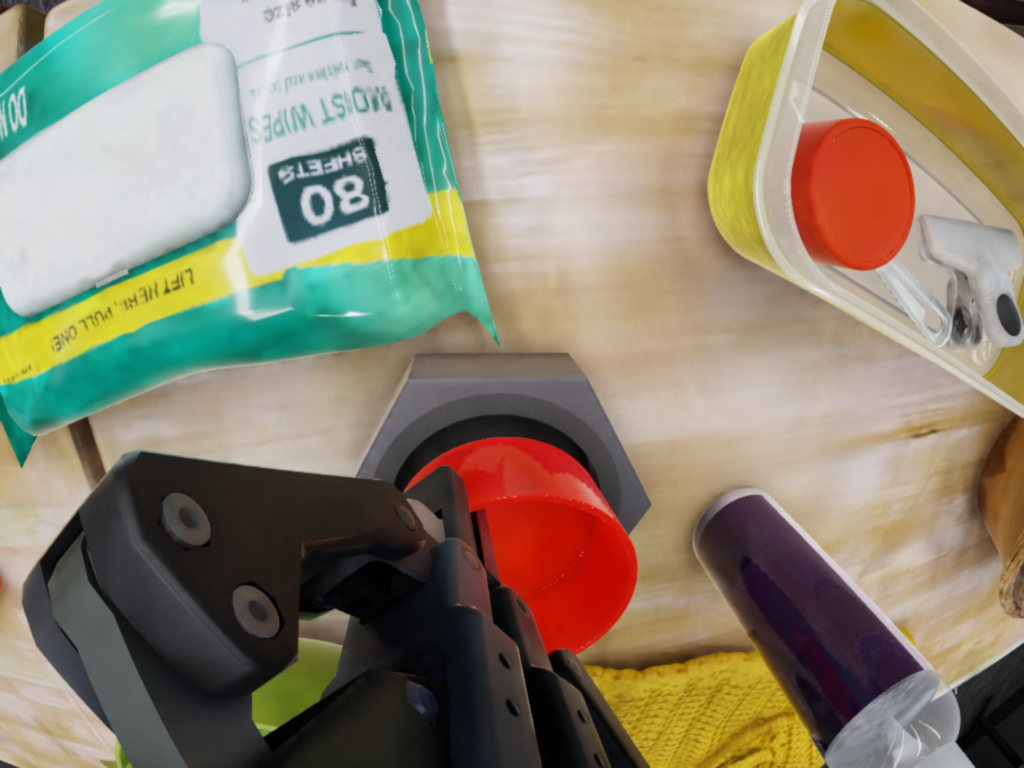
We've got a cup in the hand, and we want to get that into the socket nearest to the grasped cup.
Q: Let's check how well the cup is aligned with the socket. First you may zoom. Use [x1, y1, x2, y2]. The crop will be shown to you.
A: [320, 250, 700, 630]
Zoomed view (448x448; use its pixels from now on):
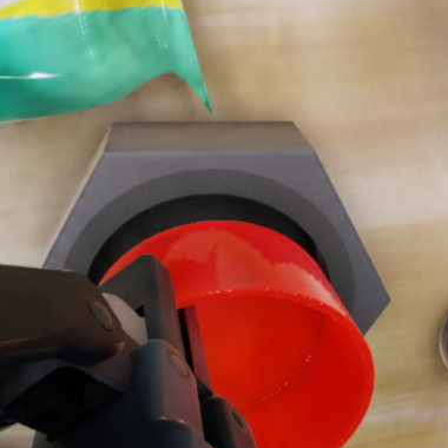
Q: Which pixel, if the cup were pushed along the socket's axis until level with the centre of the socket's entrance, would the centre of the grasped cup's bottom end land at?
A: [207, 301]
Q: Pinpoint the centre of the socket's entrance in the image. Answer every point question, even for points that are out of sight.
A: [208, 310]
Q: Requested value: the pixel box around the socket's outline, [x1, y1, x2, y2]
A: [82, 193, 330, 405]
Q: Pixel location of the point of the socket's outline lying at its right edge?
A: [331, 293]
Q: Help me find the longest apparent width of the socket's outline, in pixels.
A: 249 px
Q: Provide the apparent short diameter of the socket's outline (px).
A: 210 px
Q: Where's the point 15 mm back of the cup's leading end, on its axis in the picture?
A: [218, 360]
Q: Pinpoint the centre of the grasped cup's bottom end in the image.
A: [210, 327]
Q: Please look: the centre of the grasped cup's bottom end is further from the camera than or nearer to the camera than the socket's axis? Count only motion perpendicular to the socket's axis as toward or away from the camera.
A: Nearer
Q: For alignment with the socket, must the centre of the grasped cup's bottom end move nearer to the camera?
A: No
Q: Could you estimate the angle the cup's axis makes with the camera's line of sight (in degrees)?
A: 38°
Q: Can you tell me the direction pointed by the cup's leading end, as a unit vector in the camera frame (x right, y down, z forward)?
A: [-0.17, -0.37, 0.91]
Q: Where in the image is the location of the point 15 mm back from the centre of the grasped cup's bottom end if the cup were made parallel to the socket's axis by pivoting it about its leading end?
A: [214, 357]
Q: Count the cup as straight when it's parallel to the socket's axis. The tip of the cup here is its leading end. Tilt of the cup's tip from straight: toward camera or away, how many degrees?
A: Toward, 4°
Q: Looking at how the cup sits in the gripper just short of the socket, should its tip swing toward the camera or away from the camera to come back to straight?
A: Its tip should swing 4° away from the camera.
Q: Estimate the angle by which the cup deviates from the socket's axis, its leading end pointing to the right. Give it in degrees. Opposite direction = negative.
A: -4
